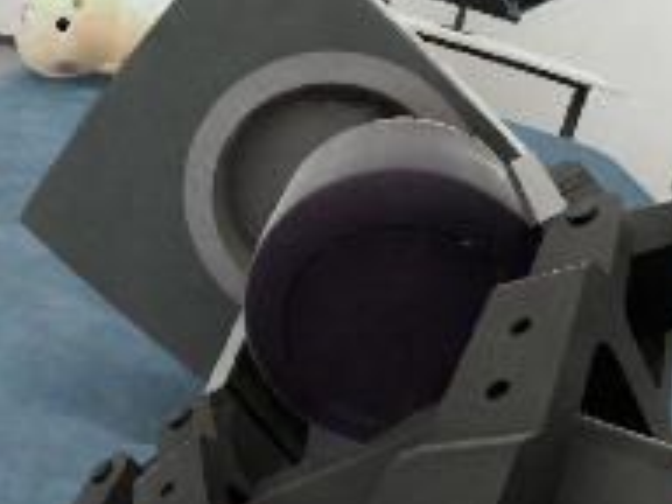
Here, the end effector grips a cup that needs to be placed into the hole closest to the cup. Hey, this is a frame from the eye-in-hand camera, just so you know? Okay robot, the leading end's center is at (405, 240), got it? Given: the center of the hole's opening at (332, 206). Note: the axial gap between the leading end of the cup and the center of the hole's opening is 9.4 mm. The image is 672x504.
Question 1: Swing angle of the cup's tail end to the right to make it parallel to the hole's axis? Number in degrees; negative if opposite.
0
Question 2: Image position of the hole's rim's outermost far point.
(313, 314)
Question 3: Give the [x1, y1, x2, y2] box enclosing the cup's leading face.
[282, 116, 526, 347]
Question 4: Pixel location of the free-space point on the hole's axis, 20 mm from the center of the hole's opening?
(320, 236)
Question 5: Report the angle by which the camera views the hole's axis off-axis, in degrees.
20°
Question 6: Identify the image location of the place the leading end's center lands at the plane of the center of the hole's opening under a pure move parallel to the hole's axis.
(406, 225)
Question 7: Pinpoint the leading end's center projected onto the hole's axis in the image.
(327, 219)
